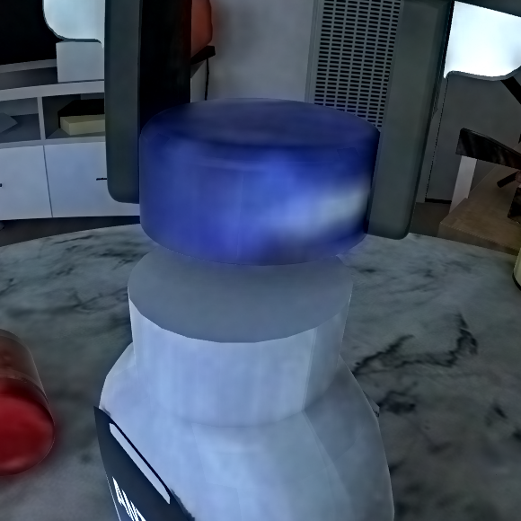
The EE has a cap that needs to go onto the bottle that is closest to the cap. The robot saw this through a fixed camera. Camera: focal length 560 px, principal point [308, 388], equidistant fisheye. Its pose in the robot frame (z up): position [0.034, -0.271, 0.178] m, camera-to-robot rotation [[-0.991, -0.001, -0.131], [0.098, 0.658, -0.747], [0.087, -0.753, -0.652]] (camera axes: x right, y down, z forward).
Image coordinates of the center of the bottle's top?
[239, 273]

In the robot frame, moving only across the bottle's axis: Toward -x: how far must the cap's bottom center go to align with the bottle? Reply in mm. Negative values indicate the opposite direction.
-2.6

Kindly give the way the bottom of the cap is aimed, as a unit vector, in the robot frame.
[0.01, 0.01, -1.00]

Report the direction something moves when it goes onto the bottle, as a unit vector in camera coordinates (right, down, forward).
[-0.09, 0.75, 0.65]

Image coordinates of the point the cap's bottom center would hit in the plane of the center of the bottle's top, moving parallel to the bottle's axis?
[254, 248]

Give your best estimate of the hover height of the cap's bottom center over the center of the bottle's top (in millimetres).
6.7

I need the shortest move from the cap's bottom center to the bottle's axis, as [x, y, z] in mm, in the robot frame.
[2.6, 8.9, 0.0]

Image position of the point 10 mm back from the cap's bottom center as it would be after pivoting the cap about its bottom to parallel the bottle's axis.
[258, 157]

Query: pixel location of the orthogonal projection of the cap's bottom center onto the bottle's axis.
[240, 236]

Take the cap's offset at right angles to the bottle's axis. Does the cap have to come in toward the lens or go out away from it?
in

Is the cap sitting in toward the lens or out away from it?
out

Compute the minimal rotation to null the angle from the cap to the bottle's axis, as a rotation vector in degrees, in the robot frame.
[0, 0, 0]

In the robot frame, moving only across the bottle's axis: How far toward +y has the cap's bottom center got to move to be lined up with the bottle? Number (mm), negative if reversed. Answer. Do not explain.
8.9

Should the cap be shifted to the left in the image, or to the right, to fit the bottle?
It should be shifted to the left.
